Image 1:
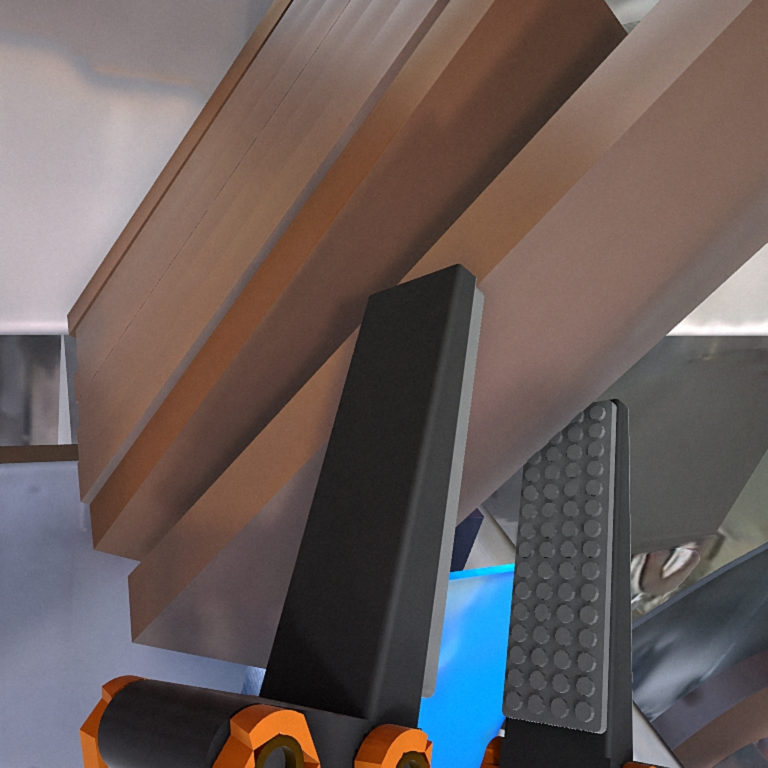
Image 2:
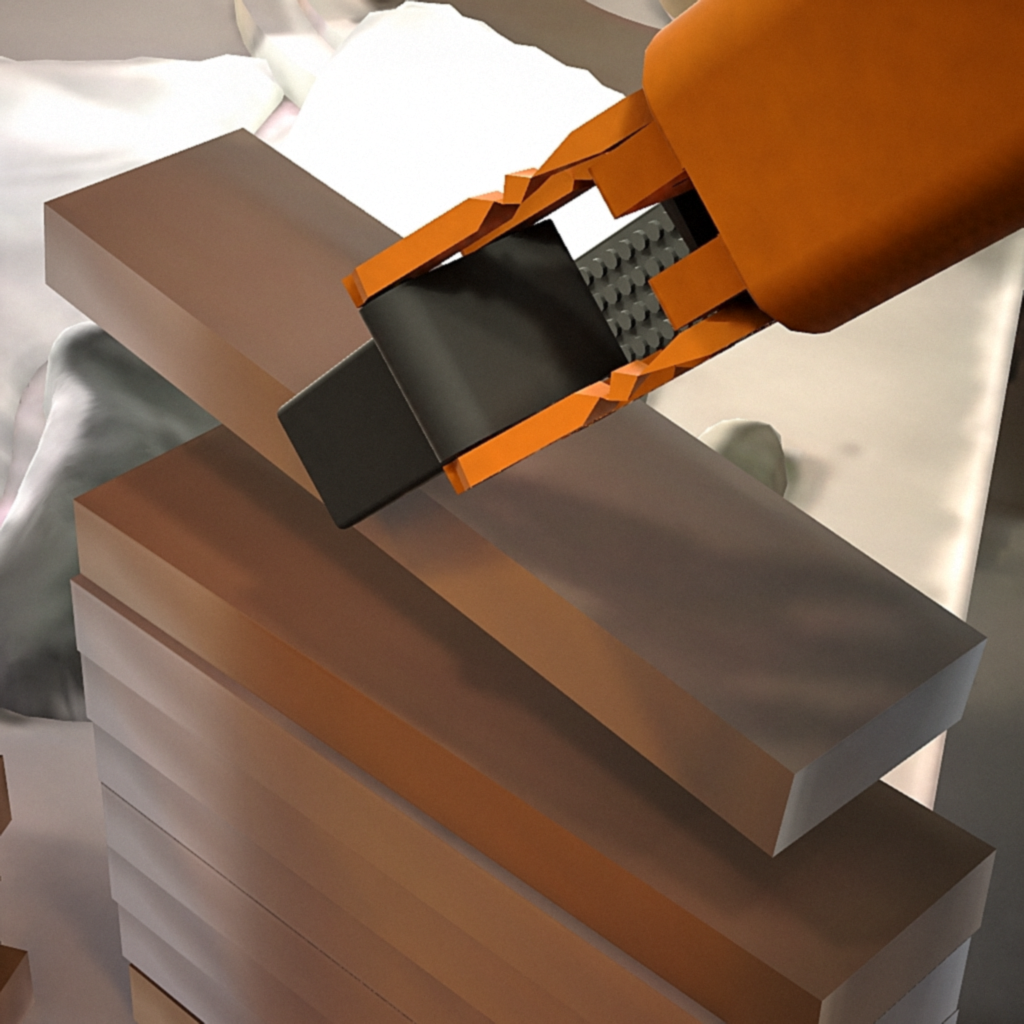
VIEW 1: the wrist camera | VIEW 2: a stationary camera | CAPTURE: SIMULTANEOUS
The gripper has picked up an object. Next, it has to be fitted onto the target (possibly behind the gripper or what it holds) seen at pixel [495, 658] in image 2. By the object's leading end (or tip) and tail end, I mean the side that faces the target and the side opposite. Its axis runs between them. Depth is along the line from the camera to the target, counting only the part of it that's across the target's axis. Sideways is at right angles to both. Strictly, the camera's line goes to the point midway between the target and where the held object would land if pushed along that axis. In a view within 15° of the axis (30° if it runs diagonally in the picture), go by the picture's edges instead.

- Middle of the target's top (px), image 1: [366, 317]
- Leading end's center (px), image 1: [457, 347]
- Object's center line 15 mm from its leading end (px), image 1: [488, 389]
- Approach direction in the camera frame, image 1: [-0.38, -0.52, 0.77]
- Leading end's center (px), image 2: [467, 484]
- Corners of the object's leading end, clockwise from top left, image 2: [45, 283], [239, 205], [961, 719], [772, 857]
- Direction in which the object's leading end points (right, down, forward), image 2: [-0.11, 0.76, 0.64]
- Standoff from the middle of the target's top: 29.8 mm
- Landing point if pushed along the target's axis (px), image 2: [464, 623]
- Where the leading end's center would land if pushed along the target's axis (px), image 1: [401, 289]
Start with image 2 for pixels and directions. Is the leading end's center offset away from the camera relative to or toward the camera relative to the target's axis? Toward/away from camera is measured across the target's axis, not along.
Away
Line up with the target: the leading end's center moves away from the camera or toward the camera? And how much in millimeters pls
Toward, 9.4 mm
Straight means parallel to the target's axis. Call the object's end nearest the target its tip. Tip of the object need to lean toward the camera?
Yes
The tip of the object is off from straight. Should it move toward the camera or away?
toward
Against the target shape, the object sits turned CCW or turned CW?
CW
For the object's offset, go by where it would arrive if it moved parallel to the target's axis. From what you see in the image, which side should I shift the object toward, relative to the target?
The right
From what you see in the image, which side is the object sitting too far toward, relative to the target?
The left
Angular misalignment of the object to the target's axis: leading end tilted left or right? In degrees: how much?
Left, 5°
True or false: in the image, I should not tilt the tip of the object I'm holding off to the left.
True
